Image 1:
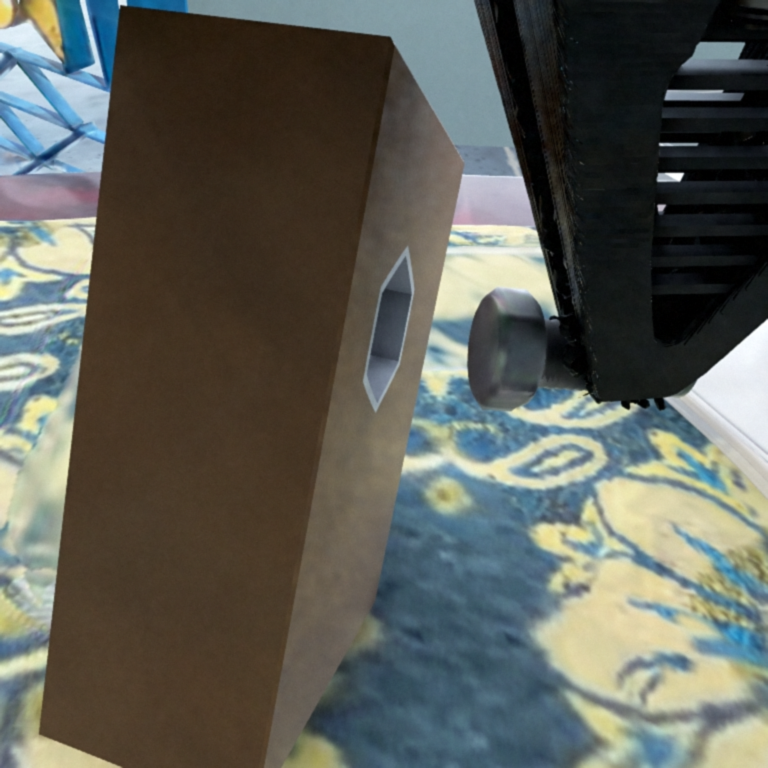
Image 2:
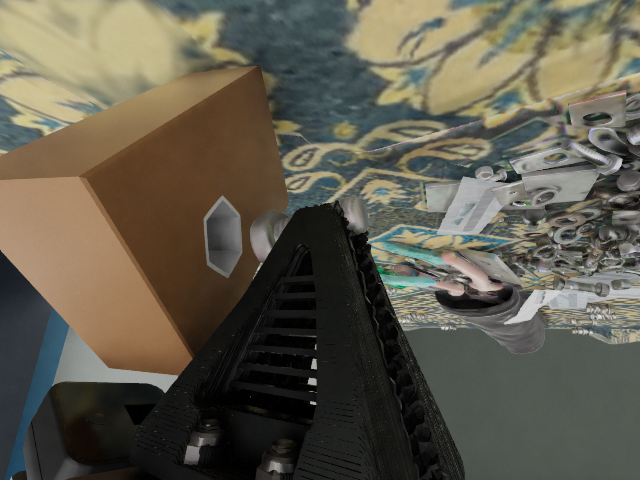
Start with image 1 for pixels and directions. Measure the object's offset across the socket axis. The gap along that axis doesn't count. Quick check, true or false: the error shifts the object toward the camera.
True
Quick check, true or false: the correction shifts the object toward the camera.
False
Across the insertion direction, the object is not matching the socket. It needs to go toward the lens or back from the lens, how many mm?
Back from the lens, 2 mm.
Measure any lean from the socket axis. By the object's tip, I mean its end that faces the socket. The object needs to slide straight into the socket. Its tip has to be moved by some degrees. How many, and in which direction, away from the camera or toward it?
22 degrees, away from the camera.
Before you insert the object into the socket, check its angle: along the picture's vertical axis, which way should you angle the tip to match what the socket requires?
Up
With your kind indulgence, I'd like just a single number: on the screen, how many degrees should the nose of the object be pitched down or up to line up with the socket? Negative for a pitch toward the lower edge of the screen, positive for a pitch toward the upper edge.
+7°
